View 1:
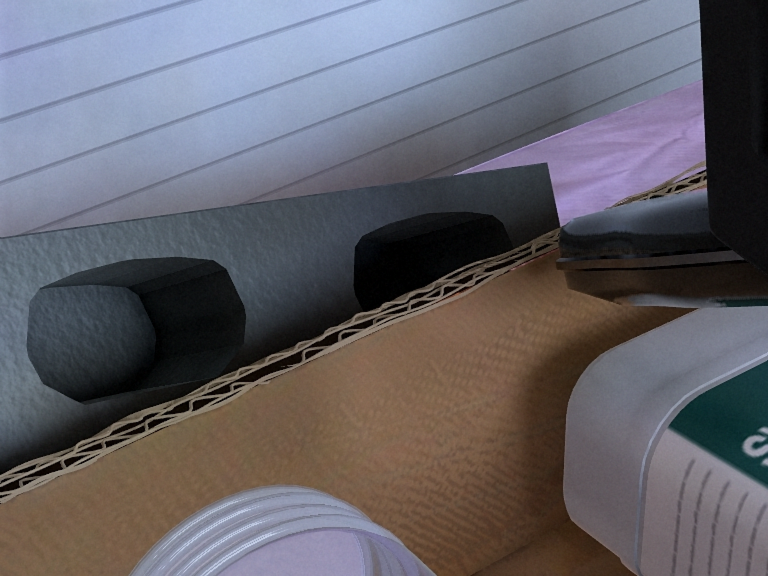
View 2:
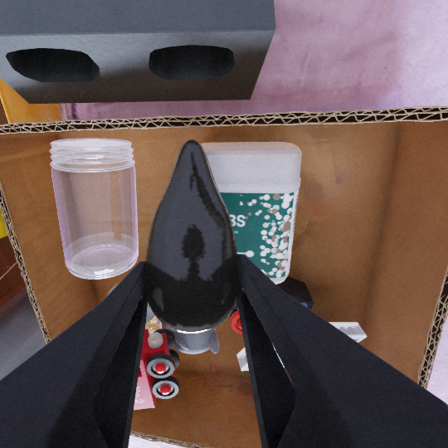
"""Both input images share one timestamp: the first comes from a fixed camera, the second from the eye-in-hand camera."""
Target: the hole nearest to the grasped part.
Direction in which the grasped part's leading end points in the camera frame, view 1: [-0.56, 0.06, 0.83]
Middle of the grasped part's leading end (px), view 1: (565, 260)
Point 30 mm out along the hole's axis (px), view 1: (536, 246)
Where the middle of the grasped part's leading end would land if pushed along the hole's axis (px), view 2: (191, 69)
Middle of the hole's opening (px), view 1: (438, 269)
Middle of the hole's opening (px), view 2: (191, 63)
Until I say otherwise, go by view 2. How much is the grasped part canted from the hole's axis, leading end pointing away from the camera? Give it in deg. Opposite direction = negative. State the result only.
-4.2
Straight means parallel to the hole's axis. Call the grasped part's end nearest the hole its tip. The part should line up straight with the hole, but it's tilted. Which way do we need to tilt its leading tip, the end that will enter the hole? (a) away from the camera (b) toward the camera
a
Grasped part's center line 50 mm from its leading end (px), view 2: (191, 248)
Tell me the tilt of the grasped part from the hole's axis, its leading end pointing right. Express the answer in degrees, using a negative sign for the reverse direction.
1.0
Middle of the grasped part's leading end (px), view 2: (192, 140)
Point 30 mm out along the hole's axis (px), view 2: (192, 122)
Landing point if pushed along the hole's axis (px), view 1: (441, 288)
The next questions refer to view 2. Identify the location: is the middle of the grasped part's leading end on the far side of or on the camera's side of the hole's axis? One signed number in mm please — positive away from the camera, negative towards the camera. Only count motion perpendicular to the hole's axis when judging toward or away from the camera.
4
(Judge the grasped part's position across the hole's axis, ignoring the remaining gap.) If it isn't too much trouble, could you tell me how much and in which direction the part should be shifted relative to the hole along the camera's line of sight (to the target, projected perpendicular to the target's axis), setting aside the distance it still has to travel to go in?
4 mm toward the camera
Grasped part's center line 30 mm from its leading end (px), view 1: (691, 247)
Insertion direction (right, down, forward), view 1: [-0.56, 0.13, 0.82]
